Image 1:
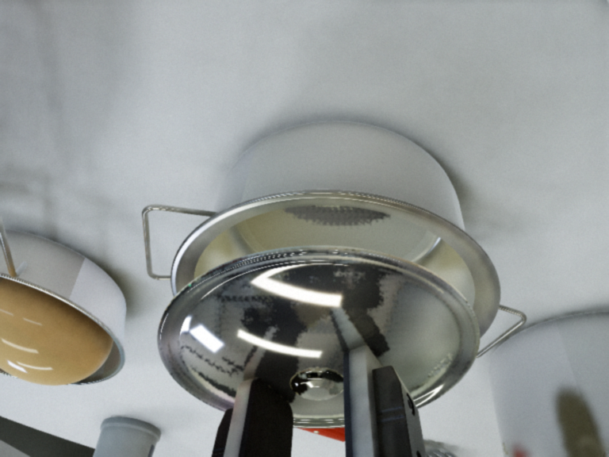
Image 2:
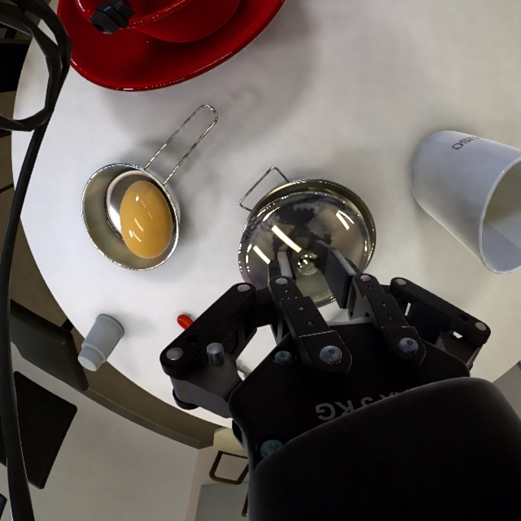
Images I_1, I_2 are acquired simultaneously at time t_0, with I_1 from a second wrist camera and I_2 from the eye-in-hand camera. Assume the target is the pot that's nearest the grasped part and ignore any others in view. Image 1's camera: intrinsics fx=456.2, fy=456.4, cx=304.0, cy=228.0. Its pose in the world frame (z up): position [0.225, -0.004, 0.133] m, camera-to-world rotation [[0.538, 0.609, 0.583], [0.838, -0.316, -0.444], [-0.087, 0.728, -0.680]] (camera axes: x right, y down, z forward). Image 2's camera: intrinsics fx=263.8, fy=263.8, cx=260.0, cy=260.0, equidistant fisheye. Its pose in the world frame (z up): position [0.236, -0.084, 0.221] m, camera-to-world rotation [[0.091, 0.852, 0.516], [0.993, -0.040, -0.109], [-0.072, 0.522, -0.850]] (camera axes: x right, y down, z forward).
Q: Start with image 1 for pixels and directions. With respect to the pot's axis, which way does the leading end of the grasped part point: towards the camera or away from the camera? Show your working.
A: Leading end at [317, 355]
10 mm back along its center line: [318, 387]
If it were straight, that would be at [315, 388]
The difference has a component of 1.2 px towards the camera
At about 1.54 px/mm, that's 1.2 / 1.54 = 0.8 mm
Its tail end leans asin(0.8 / 10) = 5° that way, so its leading end points away from the camera
So: Away
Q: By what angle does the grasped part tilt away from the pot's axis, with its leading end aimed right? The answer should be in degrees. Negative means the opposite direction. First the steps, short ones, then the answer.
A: Leading end at [317, 355]
10 mm back along its center line: [318, 387]
If it were straight, that would be at [315, 388]
The difference has a component of 3.0 px right
At about 3.6 px/mm, that's 3.0 / 3.6 = 0.8 mm
Its tail end leans asin(0.8 / 10) = 5° that way, so its leading end points left
So: -5
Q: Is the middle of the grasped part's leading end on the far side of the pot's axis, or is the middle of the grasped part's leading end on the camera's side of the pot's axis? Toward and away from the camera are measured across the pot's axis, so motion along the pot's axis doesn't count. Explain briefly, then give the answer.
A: Image 1: leading end at [317, 355], pot at [330, 308]
Image 2: leading end at [306, 257], pot at [310, 245]
Let g be the gap along the axis, d the offset away from image 1's camera, and s the offset to the right in image 1
s ≈ -2.9 mm
In image 1 it looks 13.8 mm out along the axis: 0.84 g + 0.55 d + 0.01 s = 13.8
In image 2 it looks -4.5 mm across the axis (right is positive): -0.68 d + 0.73 s = -4.5
Solving: g = 14.2 mm, d = 3.5 mm
So: Far side
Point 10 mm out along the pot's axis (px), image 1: [328, 337]
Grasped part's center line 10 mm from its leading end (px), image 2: [309, 265]
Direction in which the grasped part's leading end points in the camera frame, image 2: [-0.04, -0.50, 0.87]
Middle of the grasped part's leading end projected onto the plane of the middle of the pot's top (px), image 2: [304, 247]
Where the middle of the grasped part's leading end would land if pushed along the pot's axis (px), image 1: [320, 313]
